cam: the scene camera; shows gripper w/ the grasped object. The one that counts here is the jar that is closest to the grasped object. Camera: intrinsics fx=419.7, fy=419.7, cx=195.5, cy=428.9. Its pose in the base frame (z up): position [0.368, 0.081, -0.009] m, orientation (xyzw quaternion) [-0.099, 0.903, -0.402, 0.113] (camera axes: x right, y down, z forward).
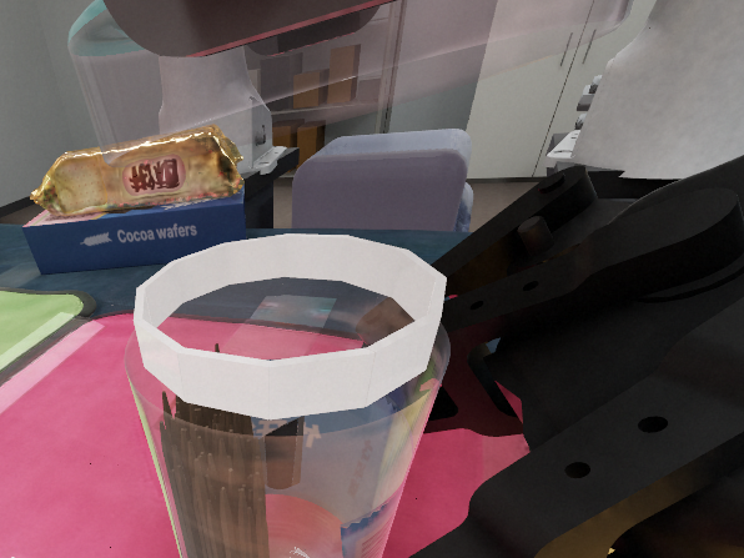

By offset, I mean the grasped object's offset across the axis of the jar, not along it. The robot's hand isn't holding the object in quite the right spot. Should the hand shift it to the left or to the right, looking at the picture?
It should shift it to the left.

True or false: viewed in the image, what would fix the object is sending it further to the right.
False

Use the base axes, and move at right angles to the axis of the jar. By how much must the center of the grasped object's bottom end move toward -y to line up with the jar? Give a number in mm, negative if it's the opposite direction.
0.0

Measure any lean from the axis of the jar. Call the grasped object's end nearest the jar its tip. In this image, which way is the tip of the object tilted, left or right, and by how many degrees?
Right, 6.9 degrees

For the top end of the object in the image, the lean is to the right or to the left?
left

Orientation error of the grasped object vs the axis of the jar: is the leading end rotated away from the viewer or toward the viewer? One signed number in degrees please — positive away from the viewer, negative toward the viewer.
-1.1

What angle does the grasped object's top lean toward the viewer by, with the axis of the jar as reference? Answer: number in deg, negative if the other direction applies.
-1.1

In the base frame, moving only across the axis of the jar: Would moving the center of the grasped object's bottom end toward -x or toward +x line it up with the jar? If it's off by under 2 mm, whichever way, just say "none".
+x

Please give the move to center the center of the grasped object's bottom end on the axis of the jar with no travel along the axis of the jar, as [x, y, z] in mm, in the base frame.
[4.7, 0.0, 0.0]

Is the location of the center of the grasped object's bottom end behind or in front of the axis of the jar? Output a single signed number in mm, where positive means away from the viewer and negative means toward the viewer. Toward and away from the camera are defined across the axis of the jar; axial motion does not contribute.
-0.4
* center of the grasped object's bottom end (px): [319, 99]
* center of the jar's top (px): [279, 282]
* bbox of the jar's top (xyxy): [134, 233, 448, 363]
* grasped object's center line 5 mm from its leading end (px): [316, 45]
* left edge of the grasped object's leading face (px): [118, 156]
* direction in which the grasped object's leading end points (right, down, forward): [0.24, 0.76, 0.61]
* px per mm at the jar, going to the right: 6.4
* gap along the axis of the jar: 22.8 mm
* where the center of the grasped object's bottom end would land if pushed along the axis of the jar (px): [309, 282]
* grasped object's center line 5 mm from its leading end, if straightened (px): [322, 44]
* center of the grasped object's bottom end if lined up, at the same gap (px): [280, 104]
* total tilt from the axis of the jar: 7.0 deg
